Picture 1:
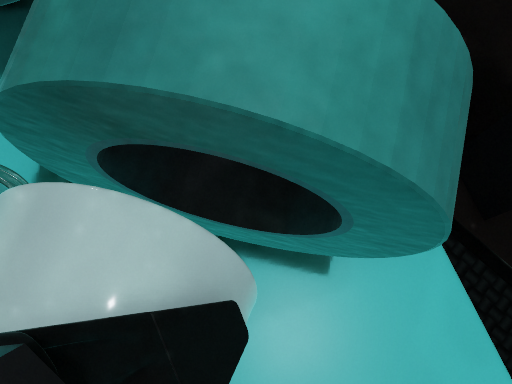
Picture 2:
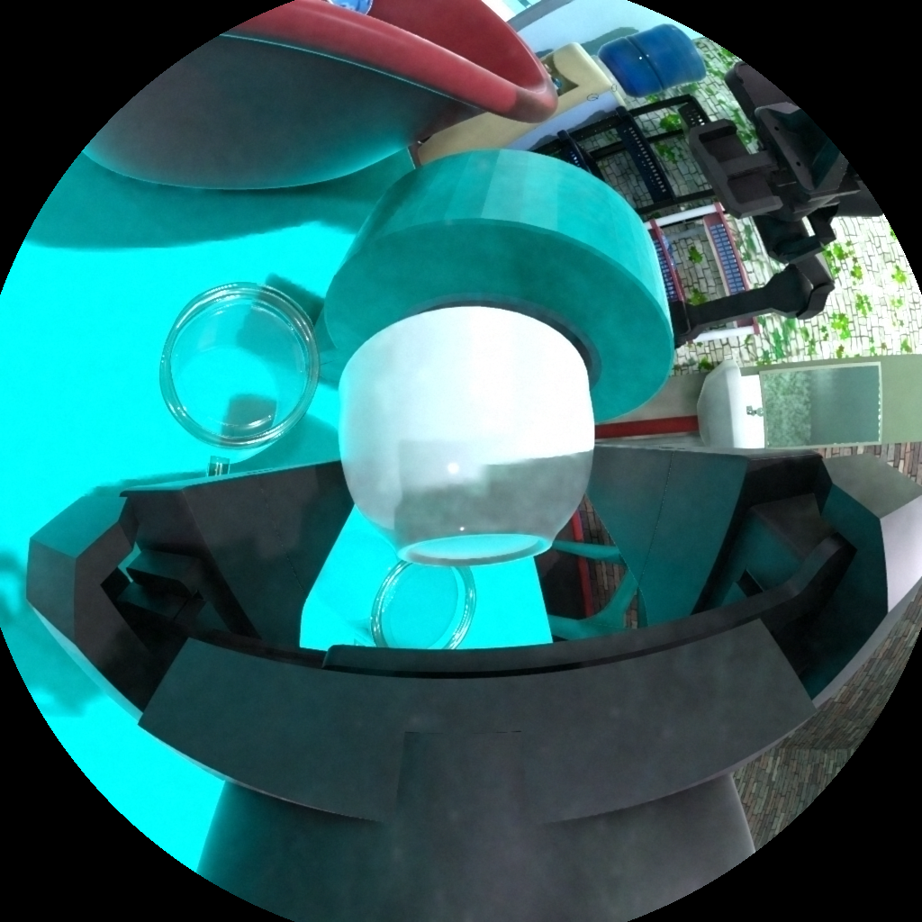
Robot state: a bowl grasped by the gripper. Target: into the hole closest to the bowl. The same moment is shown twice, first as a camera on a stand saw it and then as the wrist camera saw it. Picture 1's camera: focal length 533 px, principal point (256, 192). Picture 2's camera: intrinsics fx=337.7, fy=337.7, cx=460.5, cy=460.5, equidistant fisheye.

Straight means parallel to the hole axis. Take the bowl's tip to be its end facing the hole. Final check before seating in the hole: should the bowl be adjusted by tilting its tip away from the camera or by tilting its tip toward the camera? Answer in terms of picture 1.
It should be adjusted by tilting its tip 19.0° toward the camera.
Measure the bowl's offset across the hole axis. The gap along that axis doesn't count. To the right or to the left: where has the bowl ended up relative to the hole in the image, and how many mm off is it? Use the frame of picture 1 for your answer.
To the left, 23 mm
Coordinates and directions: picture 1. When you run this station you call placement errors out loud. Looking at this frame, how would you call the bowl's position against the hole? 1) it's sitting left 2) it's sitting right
1
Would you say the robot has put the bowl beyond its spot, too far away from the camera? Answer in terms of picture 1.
No
